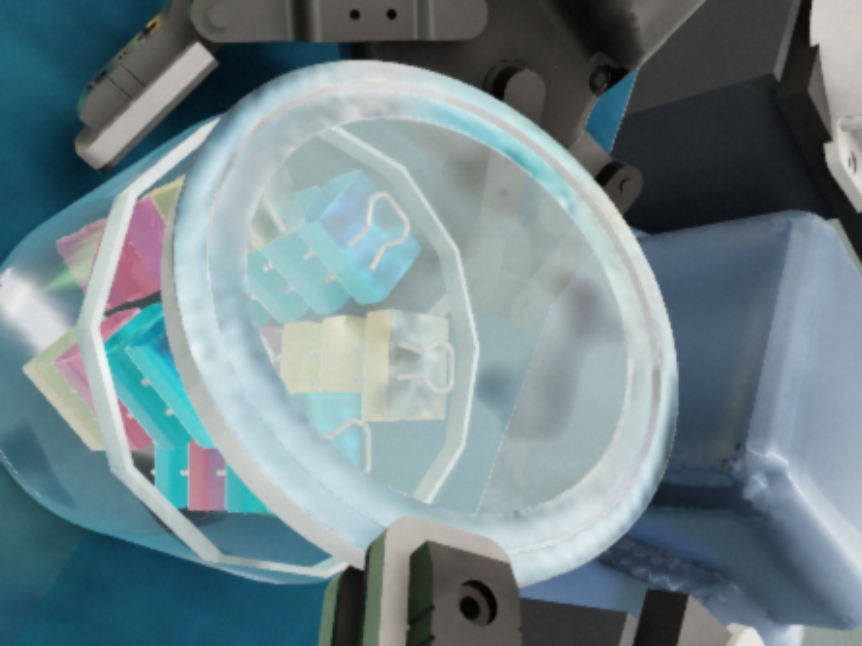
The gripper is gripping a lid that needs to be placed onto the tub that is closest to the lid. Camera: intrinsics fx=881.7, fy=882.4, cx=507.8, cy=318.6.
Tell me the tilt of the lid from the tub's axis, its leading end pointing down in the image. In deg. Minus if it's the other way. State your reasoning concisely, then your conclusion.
Leading end at (445, 312)
10 mm back along its center line: (472, 289)
If it were straight, that would be at (483, 307)
The difference has a component of 18.8 px up in the image
At about 5.44 px/mm, that's 18.8 / 5.44 = 3.5 mm
Its tail end leans asin(3.5 / 10) = 20° that way, so its leading end points down in the image
Answer: 20
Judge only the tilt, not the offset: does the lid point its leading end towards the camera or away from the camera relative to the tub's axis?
away
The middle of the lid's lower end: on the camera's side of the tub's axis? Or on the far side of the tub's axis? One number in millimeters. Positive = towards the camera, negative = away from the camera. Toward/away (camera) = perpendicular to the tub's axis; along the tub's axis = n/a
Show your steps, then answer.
Leading end at (445, 312), tub at (324, 339)
Gap along the axis ≈ 30.9 mm
Pushed straight on, it lands at (342, 327)
Its miss has a component of 19.2 px away from the camera
Scale that way ≈ 3.75 px/mm
Offset = 19.2 / 3.75 = 5.1 mm
Answer: -5.1
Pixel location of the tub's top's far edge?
(477, 318)
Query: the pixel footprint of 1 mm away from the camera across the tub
3.8
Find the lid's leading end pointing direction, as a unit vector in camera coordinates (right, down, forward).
[-0.54, 0.41, 0.73]
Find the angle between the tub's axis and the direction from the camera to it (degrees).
38
